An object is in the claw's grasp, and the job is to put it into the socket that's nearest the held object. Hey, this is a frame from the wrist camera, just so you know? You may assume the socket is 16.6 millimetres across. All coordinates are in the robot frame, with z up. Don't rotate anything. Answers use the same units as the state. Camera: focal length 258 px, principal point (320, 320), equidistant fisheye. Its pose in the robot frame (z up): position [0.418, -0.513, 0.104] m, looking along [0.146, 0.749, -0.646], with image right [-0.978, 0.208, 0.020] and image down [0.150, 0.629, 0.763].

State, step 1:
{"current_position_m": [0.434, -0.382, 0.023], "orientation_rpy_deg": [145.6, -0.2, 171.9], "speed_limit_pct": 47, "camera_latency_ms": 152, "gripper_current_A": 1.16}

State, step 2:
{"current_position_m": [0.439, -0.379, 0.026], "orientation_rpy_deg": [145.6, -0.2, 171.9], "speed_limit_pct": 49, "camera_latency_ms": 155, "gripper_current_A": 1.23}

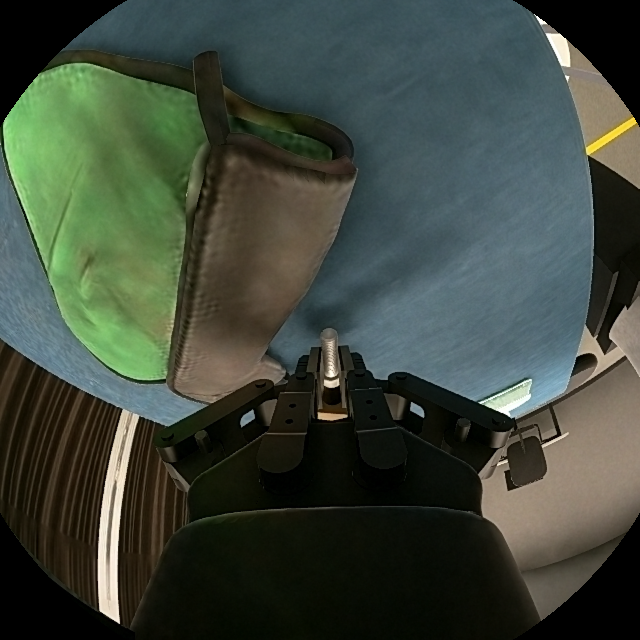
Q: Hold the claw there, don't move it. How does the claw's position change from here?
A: [0.000, 0.000, 0.000]
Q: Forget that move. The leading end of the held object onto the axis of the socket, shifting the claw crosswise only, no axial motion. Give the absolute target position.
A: [0.439, -0.379, 0.037]
